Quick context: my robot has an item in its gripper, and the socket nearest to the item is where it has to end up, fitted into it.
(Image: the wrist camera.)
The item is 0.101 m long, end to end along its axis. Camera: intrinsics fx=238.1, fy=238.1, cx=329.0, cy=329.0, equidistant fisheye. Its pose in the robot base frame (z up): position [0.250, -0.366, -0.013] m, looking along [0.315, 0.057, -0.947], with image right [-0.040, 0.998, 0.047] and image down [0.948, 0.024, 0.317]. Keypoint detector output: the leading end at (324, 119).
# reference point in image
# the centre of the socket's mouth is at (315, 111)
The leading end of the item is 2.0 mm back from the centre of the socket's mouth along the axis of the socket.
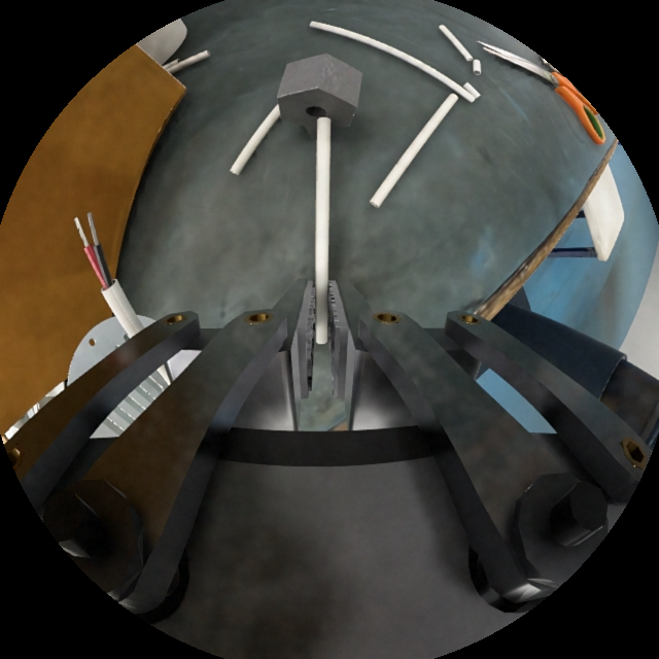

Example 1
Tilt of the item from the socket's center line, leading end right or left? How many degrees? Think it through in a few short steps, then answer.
Leading end at (324, 119)
50 mm back along its center line: (322, 231)
If it were straight, that would be at (306, 230)
The difference has a component of 17.0 px right
At about 2.52 px/mm, that's 17.0 / 2.52 = 6.7 mm
Its rear end leans asin(6.7 / 50) = 8° that way, so its leading end points left
Final answer: 8° left
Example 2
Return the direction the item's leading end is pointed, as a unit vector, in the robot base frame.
[-0.99, -0.03, 0.12]
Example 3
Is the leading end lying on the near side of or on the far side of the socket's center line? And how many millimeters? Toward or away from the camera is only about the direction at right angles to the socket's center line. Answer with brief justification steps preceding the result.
Leading end at (324, 119), socket at (315, 111)
Gap along the axis ≈ 2.0 mm
Pushed straight in, it lands at (324, 116)
Its miss has a component of 3.2 px to the far side
Scale that way ≈ 1.19 px/mm
Offset = 3.2 / 1.19 = 2.7 mm
Final answer: 2.7 mm to the far side
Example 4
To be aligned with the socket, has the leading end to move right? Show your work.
Leading end at (324, 119), socket at (315, 111)
Gap along the axis ≈ 2.0 mm
Pushed straight in, it lands at (324, 116)
Its miss has a component of 9.7 px right
Scale that way ≈ 2.47 px/mm
Offset = 9.7 / 2.47 = 3.9 mm
Final answer: No
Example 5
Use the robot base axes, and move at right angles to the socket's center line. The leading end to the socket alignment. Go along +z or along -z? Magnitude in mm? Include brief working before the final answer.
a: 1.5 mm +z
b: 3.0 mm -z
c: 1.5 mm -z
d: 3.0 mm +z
Move right ≈ -3.9 mm, along [0.10, 0.99, -0.08]
Move to the far side ≈ -2.7 mm, along [-0.01, -0.08, -1.00]
z: -3.9 × -0.08 + -2.7 × -1.0 = 3.0 mm
Final answer: d
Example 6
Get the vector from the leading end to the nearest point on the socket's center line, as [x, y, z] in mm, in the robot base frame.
[-0.4, -3.7, 3.0]
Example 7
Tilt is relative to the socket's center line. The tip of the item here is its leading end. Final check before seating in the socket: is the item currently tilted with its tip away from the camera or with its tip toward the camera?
It is tilted with its tip 7° toward the camera.
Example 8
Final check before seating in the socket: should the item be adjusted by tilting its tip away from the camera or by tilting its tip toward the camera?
It should be adjusted by tilting its tip 7° away from the camera.
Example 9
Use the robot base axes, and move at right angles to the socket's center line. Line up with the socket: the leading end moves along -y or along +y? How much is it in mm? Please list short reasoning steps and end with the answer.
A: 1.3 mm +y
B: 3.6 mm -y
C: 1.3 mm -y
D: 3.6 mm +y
Move right ≈ -3.9 mm, along [0.10, 0.99, -0.08]
Move to the far side ≈ -2.7 mm, along [-0.01, -0.08, -1.00]
y: -3.9 × 0.99 + -2.7 × -0.08 = -3.6 mm
Final answer: B
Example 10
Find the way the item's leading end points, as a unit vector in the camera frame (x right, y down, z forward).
[0.02, -0.90, -0.43]
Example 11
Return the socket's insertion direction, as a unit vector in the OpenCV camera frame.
[0.14, -0.94, -0.31]
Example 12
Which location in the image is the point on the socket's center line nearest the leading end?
(315, 115)
